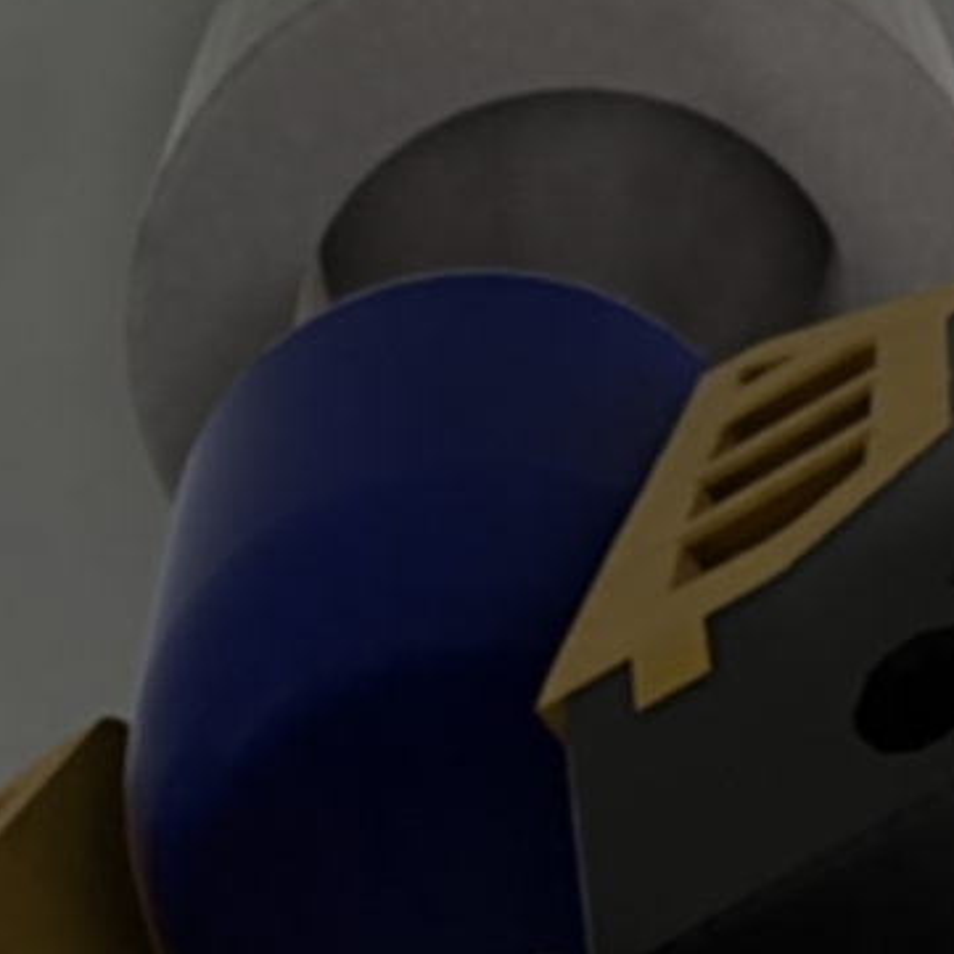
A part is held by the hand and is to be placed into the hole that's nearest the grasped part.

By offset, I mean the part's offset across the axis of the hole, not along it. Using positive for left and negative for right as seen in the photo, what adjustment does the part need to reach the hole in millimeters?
-7 mm

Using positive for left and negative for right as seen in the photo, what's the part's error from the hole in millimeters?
+7 mm

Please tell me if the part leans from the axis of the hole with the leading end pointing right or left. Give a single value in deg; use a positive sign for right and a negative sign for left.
-2

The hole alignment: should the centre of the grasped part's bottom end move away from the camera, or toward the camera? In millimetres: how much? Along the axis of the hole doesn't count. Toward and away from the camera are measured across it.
Toward, 5 mm

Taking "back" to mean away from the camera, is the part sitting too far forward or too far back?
too far back

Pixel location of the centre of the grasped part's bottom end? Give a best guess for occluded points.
(478, 528)

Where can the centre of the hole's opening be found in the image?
(577, 347)

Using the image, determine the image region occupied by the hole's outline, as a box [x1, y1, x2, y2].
[297, 88, 857, 592]

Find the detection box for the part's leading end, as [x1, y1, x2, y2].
[183, 261, 771, 779]

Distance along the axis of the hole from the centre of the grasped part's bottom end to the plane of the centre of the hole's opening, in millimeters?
17 mm

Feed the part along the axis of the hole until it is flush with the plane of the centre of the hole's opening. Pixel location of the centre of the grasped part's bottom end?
(484, 405)

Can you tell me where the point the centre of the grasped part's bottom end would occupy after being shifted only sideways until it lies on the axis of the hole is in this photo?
(579, 466)
